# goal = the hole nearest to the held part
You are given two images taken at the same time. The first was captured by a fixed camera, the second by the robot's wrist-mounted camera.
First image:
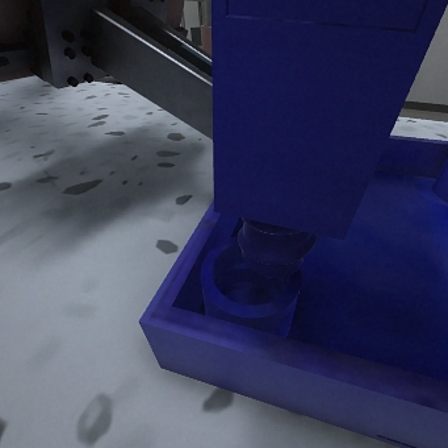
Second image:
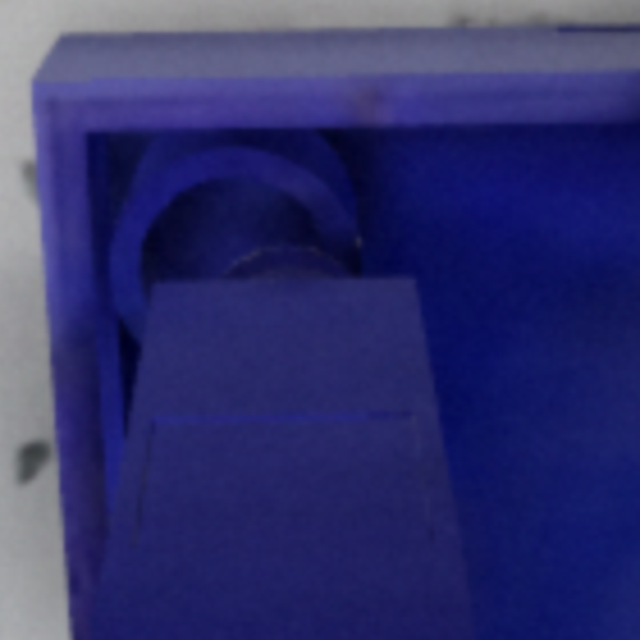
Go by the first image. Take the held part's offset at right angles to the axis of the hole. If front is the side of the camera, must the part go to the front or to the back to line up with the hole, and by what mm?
To the front, 5.9 mm.
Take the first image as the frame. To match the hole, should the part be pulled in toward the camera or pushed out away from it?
Pulled in
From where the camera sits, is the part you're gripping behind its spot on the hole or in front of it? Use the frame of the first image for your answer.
Behind
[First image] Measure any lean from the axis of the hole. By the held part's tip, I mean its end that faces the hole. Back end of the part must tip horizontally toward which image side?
Left
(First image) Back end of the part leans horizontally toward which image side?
Right
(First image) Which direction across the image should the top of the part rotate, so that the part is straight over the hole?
Left
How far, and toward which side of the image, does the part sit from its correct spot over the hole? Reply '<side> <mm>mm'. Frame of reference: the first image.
right 6.5mm
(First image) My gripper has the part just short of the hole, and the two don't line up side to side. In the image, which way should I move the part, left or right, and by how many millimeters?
Left, 6.5 mm
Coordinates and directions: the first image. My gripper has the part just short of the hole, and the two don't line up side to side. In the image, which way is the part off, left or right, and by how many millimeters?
Right, 6.5 mm
